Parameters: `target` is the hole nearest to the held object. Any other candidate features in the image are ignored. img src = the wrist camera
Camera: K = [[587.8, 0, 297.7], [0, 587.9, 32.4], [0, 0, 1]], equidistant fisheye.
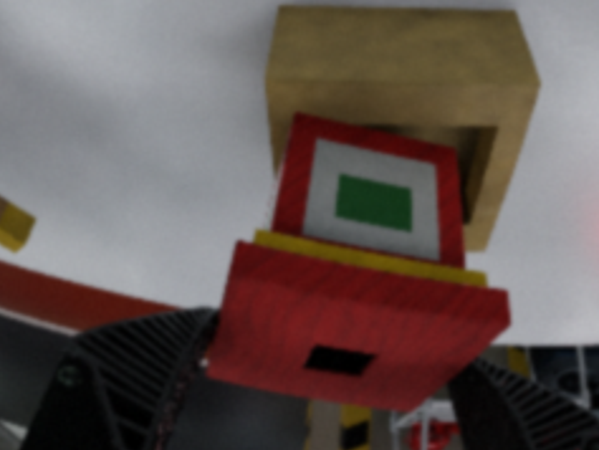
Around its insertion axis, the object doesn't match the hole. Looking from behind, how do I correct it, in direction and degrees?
Counter-clockwise by 14°
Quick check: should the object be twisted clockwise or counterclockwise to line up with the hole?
counterclockwise
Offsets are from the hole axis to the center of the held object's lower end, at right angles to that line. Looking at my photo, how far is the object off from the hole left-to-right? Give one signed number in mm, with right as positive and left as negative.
-17.9 mm
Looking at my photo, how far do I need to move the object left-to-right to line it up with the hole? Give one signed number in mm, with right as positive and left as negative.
+17.9 mm
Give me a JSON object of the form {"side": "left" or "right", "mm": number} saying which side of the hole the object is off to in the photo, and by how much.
{"side": "left", "mm": 17.9}
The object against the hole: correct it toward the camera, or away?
away
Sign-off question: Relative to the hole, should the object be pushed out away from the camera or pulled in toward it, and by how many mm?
Out away from the camera, 2.4 mm
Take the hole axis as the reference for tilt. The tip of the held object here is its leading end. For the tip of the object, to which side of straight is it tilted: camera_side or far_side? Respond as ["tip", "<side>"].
["tip", "far_side"]
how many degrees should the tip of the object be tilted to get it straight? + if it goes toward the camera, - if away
+2°
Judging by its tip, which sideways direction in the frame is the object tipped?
Right
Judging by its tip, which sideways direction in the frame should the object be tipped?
Left
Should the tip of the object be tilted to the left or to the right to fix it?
The tip should be tilted to the left.
